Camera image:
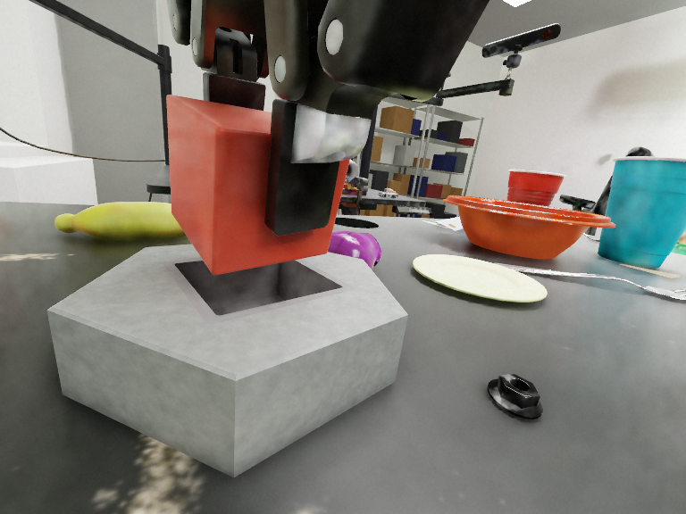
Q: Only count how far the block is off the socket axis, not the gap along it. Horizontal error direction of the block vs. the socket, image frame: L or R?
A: L
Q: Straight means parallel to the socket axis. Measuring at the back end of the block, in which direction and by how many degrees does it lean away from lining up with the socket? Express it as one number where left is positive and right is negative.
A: -3°
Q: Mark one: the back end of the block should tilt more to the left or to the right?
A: left
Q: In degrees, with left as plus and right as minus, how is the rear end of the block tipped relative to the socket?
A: -3°
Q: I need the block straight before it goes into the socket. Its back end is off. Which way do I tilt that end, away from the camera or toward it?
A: Away from the camera.
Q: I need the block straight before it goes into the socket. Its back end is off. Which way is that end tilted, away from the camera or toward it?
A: Toward the camera.
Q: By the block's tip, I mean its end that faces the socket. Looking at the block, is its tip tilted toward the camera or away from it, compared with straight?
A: away
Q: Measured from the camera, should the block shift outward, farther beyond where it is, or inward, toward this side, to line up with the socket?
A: Inward
